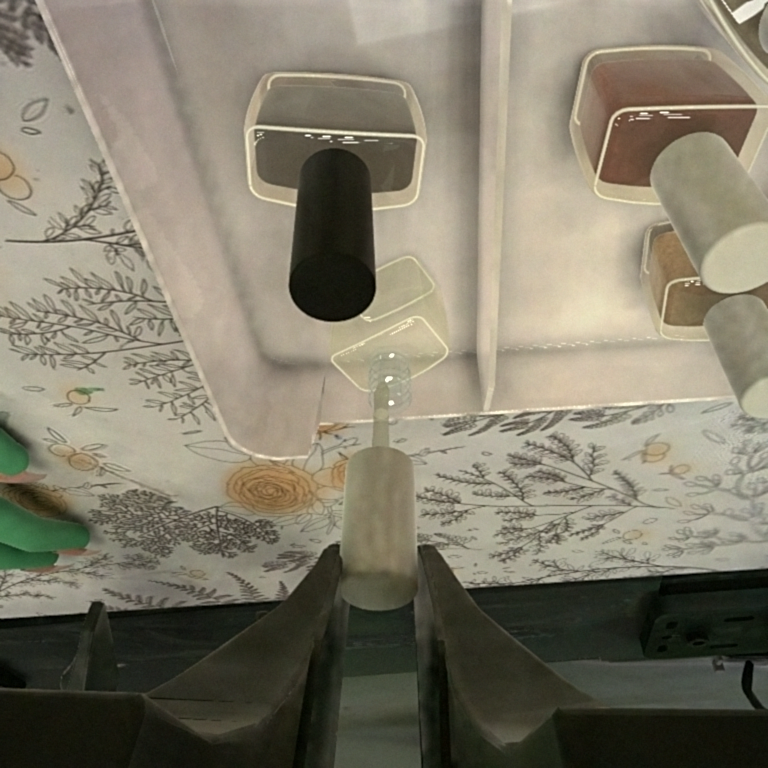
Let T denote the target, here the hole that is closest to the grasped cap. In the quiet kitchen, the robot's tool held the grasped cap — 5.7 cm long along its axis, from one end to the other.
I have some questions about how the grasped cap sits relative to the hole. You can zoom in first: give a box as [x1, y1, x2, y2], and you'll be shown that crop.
[310, 330, 480, 500]
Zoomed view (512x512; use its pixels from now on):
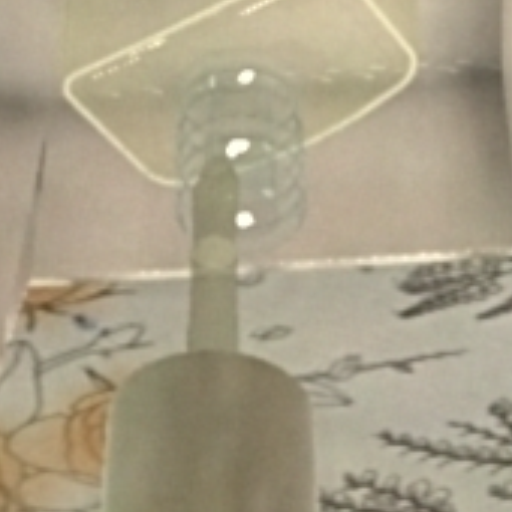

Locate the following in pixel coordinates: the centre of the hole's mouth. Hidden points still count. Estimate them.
[241, 218]

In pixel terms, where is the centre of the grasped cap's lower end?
[216, 166]

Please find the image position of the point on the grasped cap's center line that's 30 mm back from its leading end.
[210, 448]

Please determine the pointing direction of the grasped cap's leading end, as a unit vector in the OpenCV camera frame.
[0.01, -0.69, 0.73]

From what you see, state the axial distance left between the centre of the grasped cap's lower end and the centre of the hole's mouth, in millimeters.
0 mm

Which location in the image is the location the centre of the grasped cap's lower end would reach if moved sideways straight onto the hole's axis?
[241, 222]

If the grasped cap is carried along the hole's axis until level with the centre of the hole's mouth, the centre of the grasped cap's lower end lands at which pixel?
[216, 162]

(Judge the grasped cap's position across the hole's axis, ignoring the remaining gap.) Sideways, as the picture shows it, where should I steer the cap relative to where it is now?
Further right

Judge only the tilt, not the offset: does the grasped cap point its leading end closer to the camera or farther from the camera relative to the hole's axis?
farther

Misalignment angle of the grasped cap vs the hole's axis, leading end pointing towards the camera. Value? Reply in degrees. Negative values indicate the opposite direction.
-4

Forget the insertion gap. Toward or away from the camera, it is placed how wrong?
Too much toward the camera

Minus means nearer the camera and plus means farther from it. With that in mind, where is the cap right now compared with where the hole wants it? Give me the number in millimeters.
-7 mm
